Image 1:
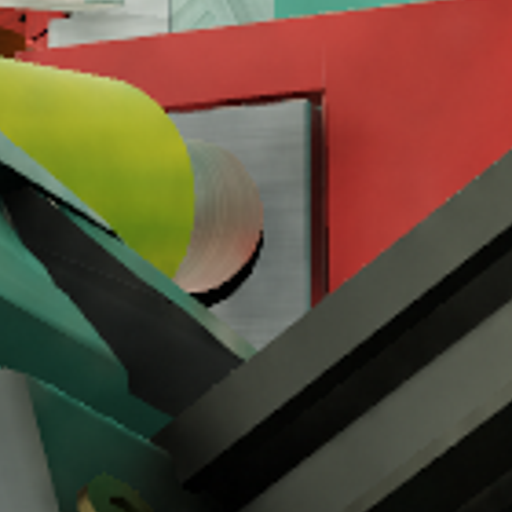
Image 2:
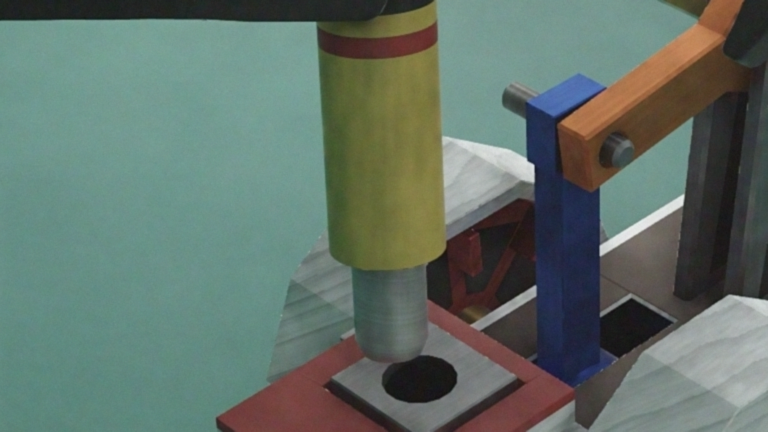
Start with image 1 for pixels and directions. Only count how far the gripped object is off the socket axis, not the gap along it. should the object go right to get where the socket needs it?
no

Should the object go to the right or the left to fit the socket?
It should go to the left.

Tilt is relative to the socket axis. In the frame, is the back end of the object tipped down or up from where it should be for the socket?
down

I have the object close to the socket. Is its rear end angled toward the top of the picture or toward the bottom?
Bottom

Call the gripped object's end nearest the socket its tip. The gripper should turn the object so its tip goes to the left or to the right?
So the tip goes to the left.

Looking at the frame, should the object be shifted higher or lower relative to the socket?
Higher

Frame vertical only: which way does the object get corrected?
Toward the top
